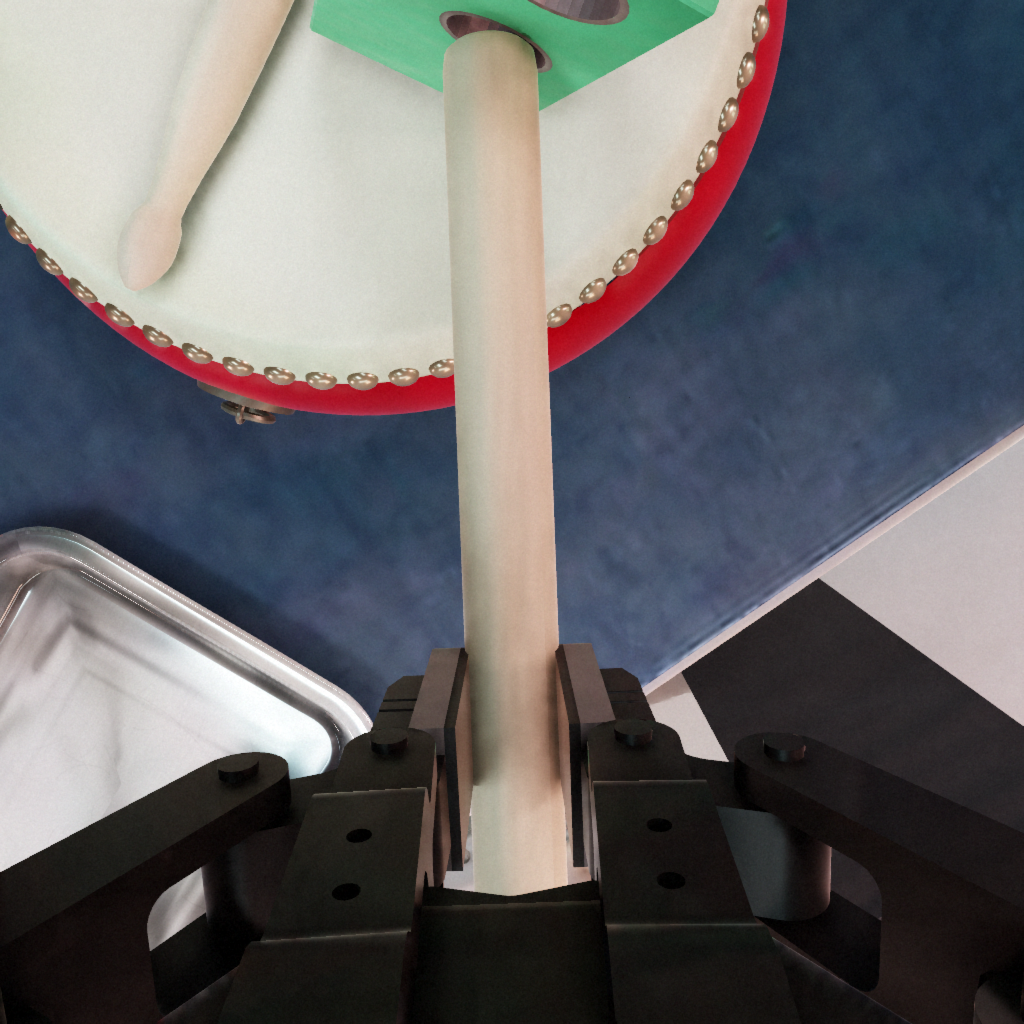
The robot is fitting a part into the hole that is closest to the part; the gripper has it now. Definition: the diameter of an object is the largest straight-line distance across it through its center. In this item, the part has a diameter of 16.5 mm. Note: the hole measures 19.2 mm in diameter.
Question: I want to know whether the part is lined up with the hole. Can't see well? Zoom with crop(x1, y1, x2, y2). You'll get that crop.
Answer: crop(270, 0, 670, 400)
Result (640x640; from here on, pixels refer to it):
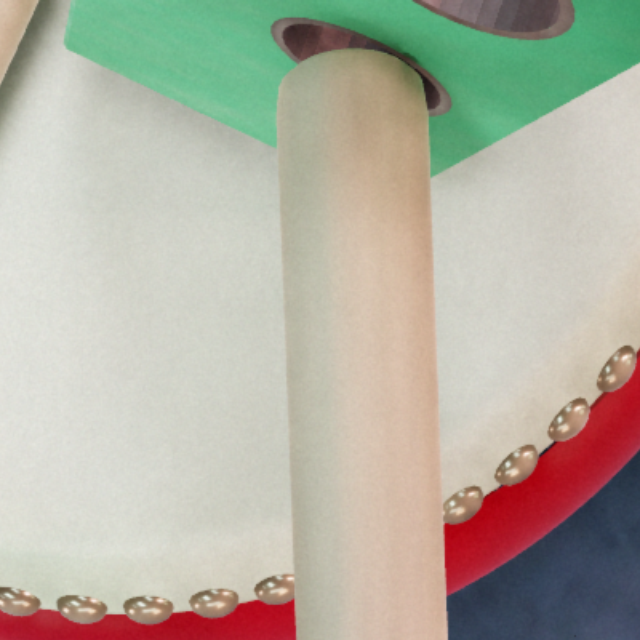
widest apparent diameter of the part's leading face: 136 px
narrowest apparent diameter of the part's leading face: 70 px
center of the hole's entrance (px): [361, 69]
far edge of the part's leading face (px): [344, 106]
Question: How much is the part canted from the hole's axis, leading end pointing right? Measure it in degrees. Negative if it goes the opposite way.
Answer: -21
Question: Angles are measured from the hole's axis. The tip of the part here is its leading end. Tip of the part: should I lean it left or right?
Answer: Right.
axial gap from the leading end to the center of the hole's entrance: 2.9 mm
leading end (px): [350, 73]
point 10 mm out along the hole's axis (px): [331, 156]
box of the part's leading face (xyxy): [282, 36, 418, 106]
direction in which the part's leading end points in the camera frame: [-0.04, -1.00, -0.01]
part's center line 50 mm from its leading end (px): [368, 532]
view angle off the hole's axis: 74°
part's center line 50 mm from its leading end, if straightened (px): [199, 511]
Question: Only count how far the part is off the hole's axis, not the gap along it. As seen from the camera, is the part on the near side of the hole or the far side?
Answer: near
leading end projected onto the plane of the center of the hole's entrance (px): [359, 46]
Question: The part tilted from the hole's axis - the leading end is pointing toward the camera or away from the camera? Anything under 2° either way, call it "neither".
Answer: away
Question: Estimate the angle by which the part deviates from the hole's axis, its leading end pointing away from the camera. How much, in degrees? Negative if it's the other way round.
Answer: 13
